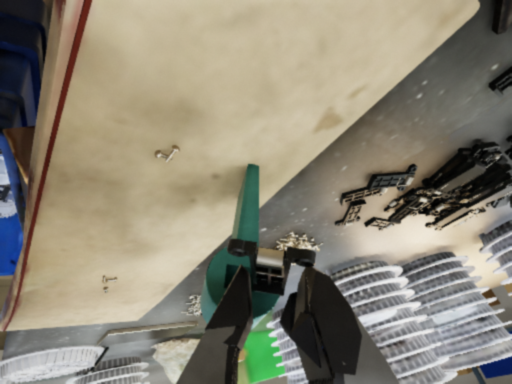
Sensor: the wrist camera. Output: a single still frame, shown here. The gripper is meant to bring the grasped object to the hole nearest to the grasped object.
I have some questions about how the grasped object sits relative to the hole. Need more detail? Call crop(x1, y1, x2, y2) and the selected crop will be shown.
crop(190, 190, 360, 360)
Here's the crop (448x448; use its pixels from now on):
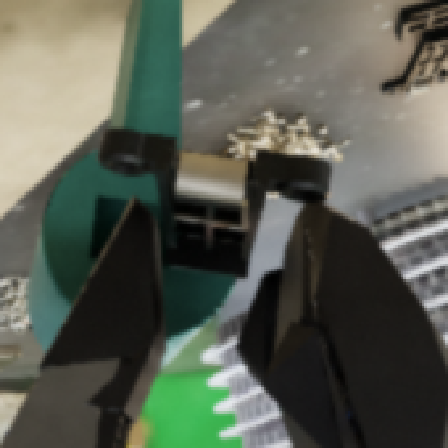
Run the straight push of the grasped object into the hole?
No. Tilt the grasped object's rear end 14° to the right and 7° toward the top of the picture, pivoting on its leading end. Twist it 6° anticlockwise, as seen from its rear end. Shift the grasped object 10 mm to the left and 6 mm toward the top of the picture. Then push it straight in.
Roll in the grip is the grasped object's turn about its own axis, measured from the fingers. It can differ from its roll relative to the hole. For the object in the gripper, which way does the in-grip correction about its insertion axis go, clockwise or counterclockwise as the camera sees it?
counterclockwise
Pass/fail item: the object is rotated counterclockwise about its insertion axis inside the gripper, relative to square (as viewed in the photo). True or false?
False
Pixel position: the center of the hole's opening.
x=145, y=232
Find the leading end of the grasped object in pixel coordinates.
x=208, y=254
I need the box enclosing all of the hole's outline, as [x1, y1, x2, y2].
[89, 195, 197, 271]
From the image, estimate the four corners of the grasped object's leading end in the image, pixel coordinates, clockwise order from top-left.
x=171, y=228, x=251, y=241, x=246, y=280, x=165, y=266
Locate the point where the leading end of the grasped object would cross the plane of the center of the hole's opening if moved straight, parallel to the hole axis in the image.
x=197, y=268
